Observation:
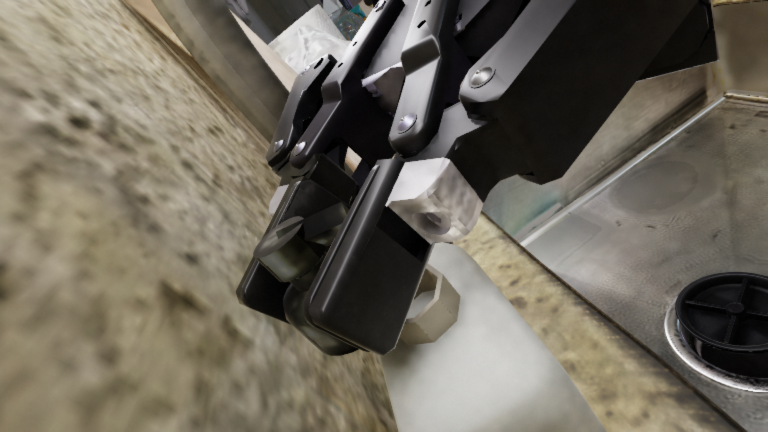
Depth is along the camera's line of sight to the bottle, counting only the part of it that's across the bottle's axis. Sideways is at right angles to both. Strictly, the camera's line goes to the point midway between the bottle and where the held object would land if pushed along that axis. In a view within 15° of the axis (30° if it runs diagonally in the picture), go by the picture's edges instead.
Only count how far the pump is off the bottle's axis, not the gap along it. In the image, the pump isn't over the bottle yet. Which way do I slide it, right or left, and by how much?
Right, 13.8 mm

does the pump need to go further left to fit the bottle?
no
